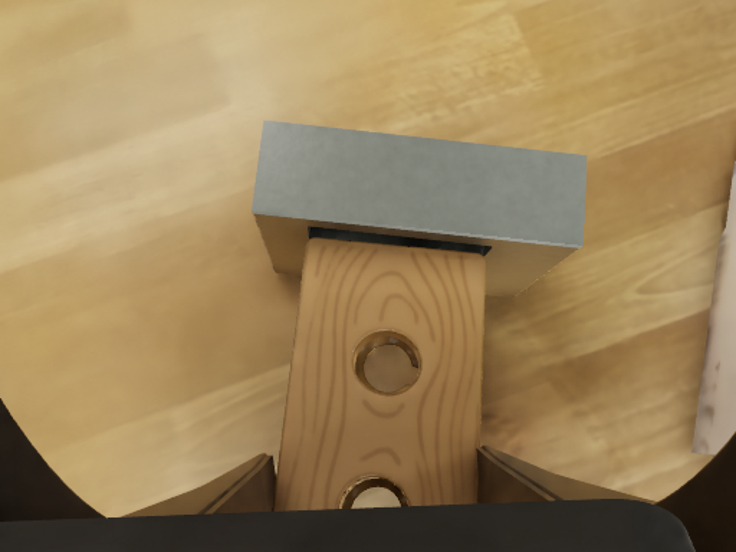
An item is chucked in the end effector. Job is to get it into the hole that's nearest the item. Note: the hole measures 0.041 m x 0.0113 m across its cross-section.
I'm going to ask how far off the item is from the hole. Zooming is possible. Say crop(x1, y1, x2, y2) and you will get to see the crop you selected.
crop(270, 122, 700, 552)
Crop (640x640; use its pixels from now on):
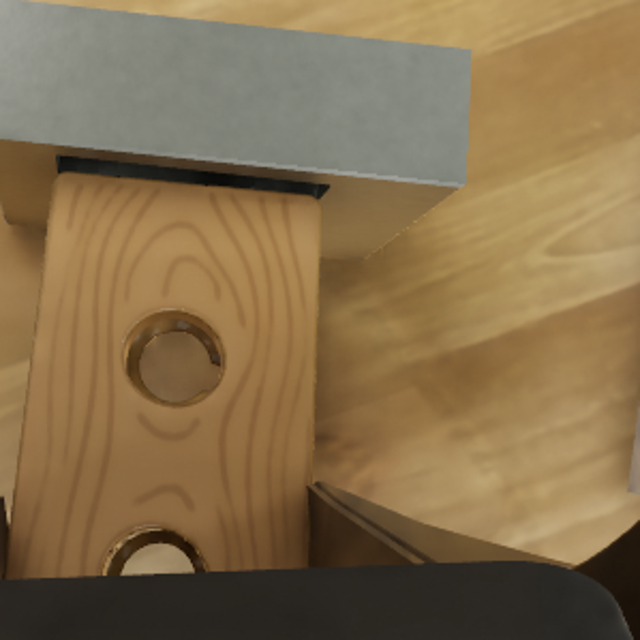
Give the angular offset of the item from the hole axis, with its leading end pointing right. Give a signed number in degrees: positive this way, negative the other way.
0
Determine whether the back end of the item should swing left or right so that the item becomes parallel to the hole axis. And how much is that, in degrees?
0°
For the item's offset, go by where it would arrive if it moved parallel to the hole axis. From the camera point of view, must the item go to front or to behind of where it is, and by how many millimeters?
To front, 2 mm
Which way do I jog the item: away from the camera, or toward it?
toward
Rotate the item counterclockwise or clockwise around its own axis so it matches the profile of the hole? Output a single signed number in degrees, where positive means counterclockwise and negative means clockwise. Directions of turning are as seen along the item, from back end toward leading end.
-4
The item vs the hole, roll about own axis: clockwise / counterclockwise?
Counterclockwise
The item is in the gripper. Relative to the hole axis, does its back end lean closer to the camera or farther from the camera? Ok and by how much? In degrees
7° closer
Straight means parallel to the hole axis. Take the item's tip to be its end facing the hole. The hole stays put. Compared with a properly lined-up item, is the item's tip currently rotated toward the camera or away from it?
The tip is rotated 7° away from the camera.
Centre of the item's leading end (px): (186, 187)
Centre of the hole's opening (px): (191, 178)
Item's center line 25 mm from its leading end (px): (173, 346)
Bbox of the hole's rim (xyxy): [55, 154, 332, 201]
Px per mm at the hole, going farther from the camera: 1.7
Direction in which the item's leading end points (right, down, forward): [0.09, -0.94, 0.33]
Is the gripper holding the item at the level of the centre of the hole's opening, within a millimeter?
Yes
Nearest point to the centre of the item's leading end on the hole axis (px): (190, 184)
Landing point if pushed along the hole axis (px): (187, 182)
